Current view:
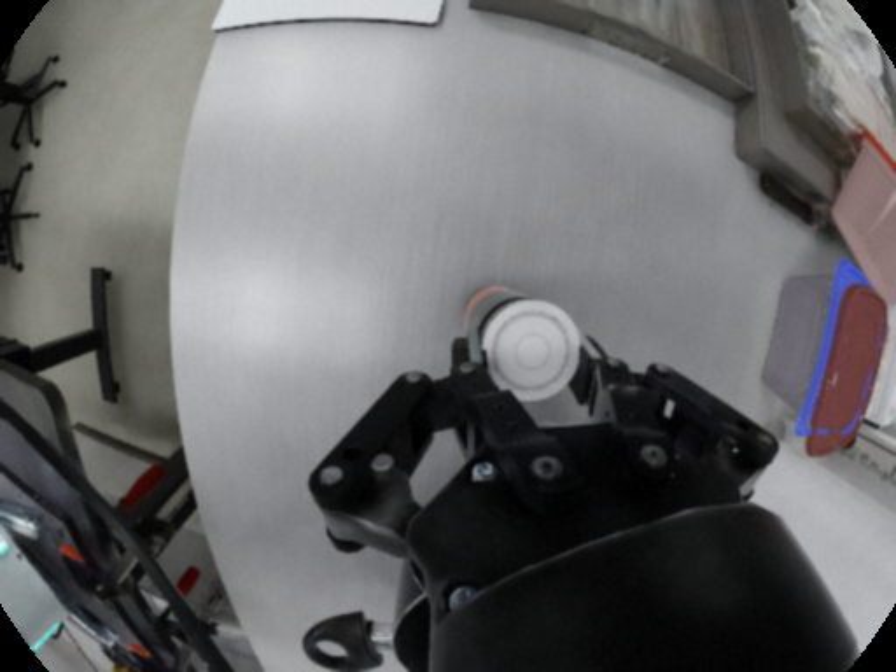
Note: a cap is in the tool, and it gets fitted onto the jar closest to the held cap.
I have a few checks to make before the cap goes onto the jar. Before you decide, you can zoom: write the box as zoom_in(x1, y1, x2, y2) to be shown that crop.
zoom_in(390, 250, 570, 430)
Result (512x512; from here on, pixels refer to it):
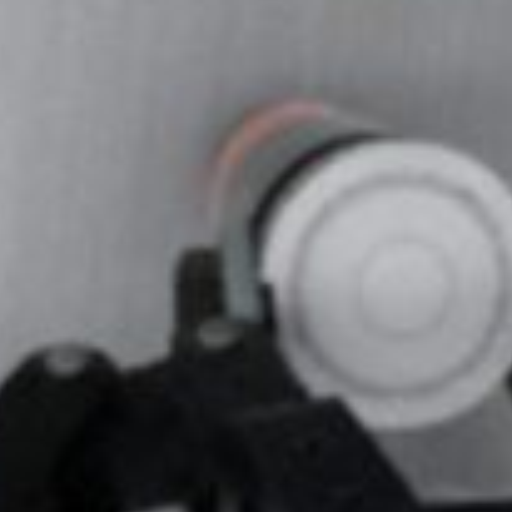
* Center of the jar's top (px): [370, 260]
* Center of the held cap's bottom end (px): [387, 273]
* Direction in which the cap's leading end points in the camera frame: [0.02, -0.14, 0.99]
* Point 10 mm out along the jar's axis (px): [386, 274]
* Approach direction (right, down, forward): [-0.04, -0.21, 0.98]
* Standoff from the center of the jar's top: 9.9 mm
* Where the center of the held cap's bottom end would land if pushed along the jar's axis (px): [371, 259]
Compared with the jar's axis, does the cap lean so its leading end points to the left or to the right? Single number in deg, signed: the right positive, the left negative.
4
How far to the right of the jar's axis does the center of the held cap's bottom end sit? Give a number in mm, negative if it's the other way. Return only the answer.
0.2
